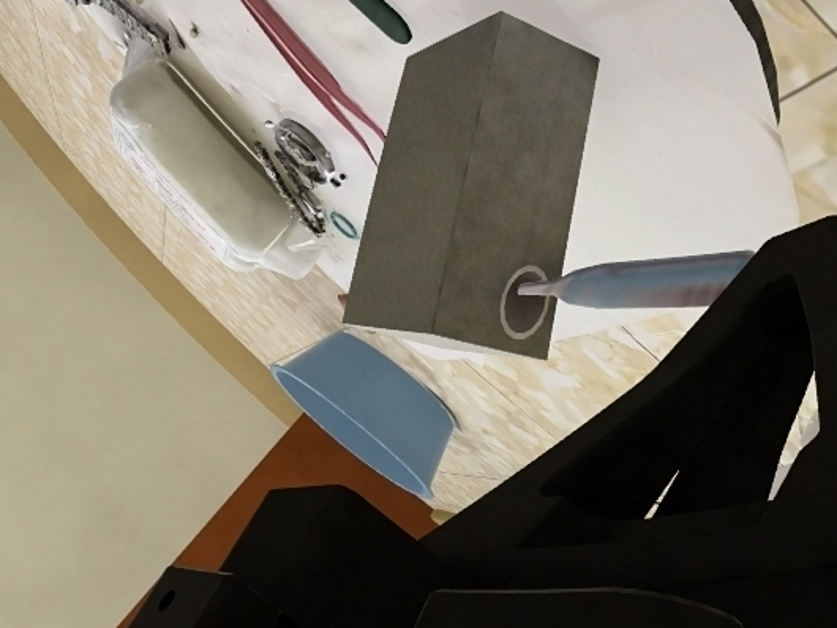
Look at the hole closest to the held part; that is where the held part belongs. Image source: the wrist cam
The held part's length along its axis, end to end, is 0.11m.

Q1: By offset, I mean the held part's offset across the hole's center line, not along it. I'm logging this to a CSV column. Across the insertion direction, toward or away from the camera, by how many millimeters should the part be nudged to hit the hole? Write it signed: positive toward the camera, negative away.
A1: -1.6

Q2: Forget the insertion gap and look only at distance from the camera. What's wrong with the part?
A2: Too close to the camera.

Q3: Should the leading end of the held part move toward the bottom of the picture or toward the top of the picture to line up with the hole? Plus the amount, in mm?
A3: down, 3.1 mm

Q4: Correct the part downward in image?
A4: Yes

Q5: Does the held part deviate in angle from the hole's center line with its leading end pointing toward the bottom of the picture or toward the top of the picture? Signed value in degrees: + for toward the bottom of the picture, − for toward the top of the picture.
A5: 0.2
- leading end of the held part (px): [519, 289]
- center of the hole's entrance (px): [525, 302]
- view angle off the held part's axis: 32.2°
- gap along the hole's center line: 0.2 mm
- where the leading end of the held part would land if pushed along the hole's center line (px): [519, 289]
